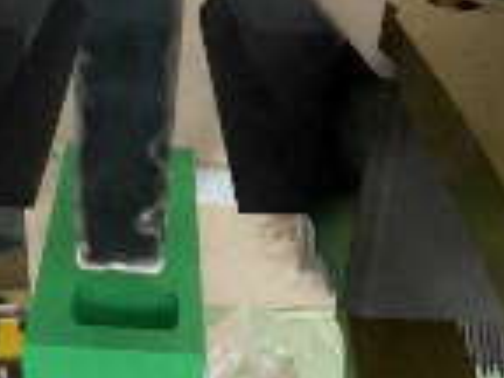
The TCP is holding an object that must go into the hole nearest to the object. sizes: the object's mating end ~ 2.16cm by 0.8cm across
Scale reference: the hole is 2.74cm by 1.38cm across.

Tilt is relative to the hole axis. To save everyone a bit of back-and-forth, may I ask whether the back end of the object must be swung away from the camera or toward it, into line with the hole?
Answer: Away
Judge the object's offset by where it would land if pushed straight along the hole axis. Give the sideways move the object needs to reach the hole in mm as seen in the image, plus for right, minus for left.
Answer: +1.8 mm
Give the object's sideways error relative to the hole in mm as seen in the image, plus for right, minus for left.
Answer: -1.8 mm
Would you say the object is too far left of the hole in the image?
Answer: Yes
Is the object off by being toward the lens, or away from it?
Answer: Away from the lens, 3.4 mm.
